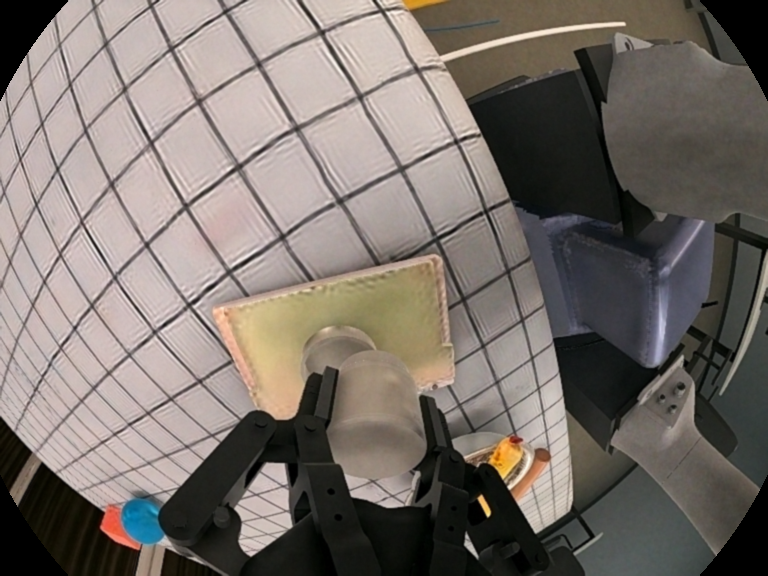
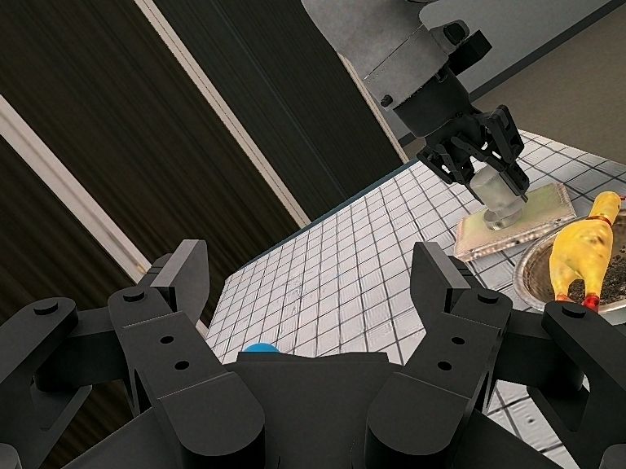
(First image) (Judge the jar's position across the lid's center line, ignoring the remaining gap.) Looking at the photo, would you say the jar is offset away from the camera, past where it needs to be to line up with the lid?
Yes
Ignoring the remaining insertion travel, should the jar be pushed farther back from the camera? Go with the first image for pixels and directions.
No.
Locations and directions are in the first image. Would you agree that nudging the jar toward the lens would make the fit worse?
No
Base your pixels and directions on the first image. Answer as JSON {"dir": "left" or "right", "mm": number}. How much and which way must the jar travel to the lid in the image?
{"dir": "left", "mm": 18}
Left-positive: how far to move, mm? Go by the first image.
18 mm
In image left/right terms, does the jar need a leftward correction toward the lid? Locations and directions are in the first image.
Yes
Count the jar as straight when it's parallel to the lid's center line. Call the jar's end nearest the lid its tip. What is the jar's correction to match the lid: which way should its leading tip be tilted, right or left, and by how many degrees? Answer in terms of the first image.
Left, 10 degrees
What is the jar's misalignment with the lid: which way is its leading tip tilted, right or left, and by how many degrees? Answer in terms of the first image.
Right, 10 degrees
